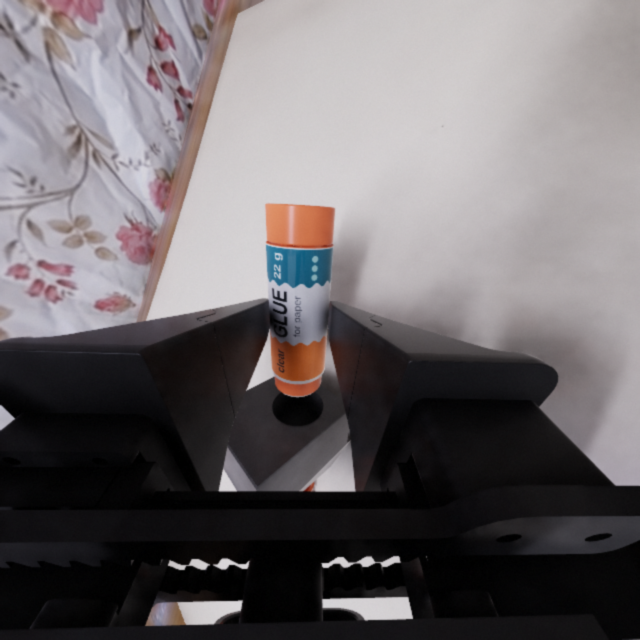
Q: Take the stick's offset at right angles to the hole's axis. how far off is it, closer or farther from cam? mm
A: farther, 2.0 mm
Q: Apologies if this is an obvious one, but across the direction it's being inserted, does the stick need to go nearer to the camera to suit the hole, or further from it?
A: nearer
